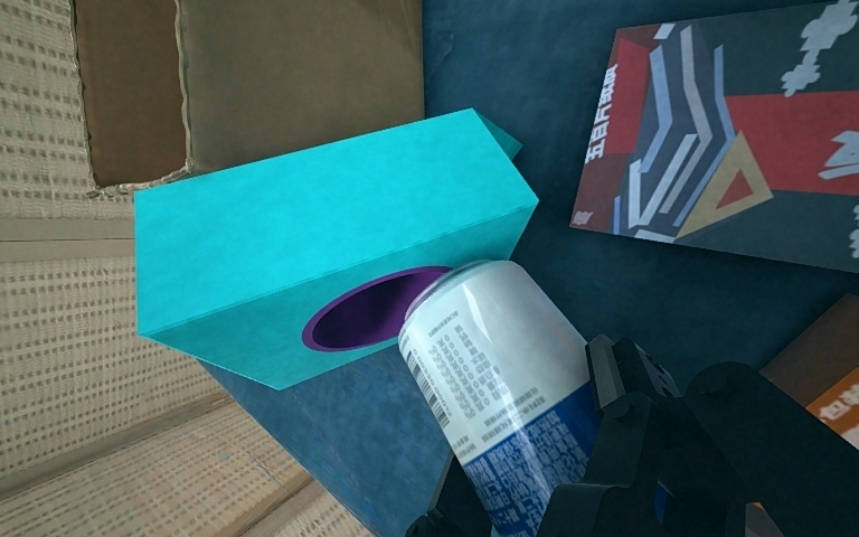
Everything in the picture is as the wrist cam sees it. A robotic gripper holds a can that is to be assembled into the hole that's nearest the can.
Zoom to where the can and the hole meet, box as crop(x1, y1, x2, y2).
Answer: crop(220, 7, 750, 537)
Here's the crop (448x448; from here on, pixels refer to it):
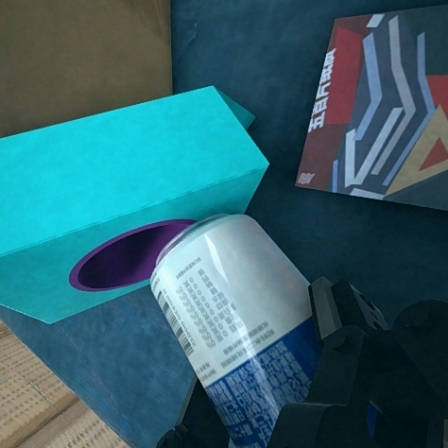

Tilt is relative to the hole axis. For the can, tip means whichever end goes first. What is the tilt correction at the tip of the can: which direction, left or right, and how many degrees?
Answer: Right, 7°

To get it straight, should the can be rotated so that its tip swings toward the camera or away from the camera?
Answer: Toward the camera

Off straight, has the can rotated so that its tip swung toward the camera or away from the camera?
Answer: Away from the camera
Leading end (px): (195, 244)
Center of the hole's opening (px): (142, 259)
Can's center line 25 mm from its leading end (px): (222, 283)
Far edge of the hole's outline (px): (154, 274)
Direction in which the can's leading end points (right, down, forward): [-0.50, -0.73, 0.47]
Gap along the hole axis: 6 mm
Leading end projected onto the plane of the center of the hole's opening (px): (191, 235)
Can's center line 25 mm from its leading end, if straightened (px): (216, 286)
